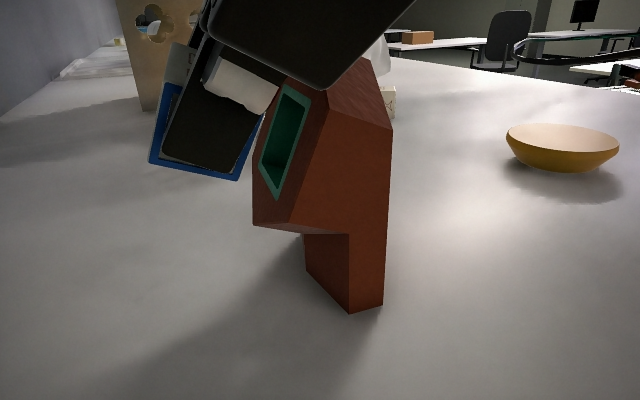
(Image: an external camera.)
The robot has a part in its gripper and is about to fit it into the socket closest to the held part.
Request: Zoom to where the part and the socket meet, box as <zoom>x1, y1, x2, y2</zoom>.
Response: <zoom>100, 0, 390, 290</zoom>
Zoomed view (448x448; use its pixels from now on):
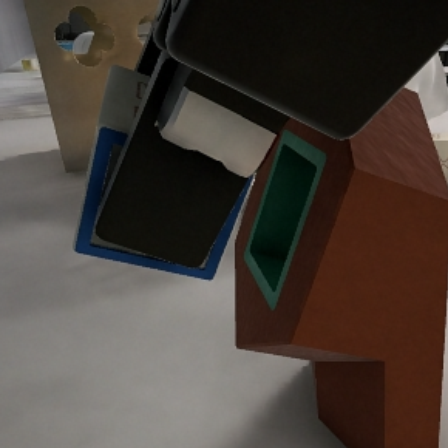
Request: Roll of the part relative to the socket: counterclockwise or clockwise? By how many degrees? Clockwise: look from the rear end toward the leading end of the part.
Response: Clockwise, 18°
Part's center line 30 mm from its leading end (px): (92, 155)
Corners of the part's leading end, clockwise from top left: (245, 107), (258, 171), (214, 284), (208, 211)
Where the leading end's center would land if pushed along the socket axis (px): (284, 209)
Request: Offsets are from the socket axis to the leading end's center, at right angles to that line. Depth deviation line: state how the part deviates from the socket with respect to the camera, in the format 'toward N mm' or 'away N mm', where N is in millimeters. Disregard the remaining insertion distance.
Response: toward 3 mm
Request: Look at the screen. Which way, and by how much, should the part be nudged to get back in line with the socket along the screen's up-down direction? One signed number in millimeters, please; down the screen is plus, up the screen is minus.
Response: +1 mm
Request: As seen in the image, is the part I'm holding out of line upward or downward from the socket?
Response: upward
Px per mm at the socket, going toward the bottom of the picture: 4.1
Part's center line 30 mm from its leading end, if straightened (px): (92, 154)
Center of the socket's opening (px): (279, 213)
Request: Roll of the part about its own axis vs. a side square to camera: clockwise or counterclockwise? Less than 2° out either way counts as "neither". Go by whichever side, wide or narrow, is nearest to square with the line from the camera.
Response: Clockwise
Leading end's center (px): (230, 194)
